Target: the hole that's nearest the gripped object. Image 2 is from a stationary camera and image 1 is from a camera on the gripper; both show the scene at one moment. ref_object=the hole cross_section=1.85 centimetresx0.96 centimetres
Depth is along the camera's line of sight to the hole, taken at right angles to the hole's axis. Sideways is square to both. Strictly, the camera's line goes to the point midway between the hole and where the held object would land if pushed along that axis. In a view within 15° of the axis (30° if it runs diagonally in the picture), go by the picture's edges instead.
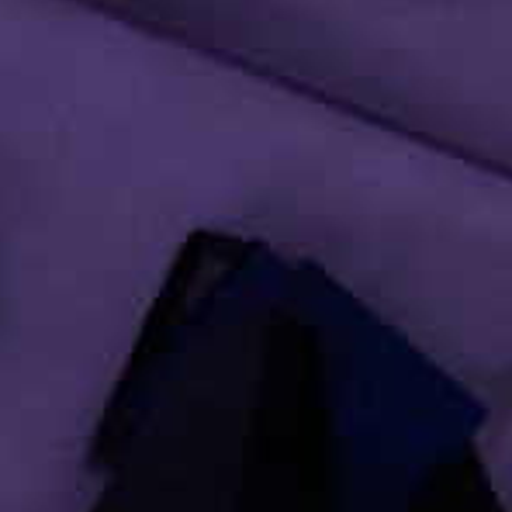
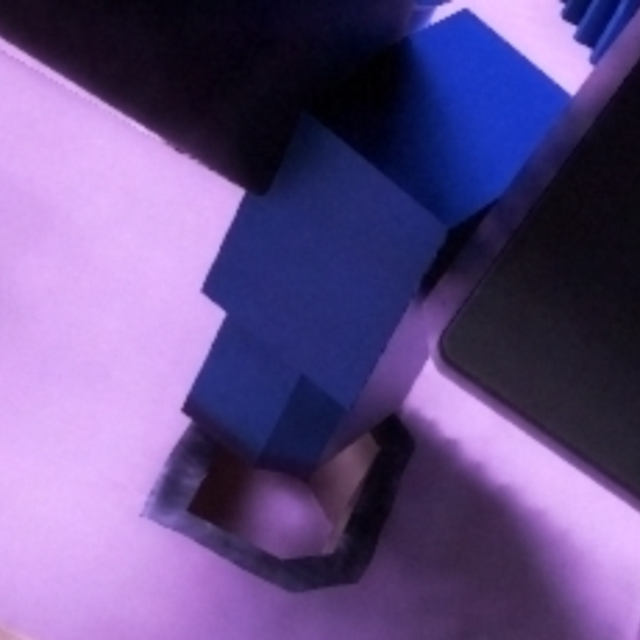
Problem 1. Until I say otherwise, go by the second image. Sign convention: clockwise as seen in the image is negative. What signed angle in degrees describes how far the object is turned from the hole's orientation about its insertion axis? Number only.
-17

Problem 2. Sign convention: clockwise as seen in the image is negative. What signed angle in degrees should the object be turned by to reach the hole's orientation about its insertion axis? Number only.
17

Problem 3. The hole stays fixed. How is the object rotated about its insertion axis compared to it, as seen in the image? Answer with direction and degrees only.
clockwise 17 degrees

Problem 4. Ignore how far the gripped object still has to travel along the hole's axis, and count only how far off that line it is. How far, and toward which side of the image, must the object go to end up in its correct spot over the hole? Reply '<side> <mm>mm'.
right 1mm

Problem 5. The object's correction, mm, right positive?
1 mm

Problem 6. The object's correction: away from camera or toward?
Toward the camera.
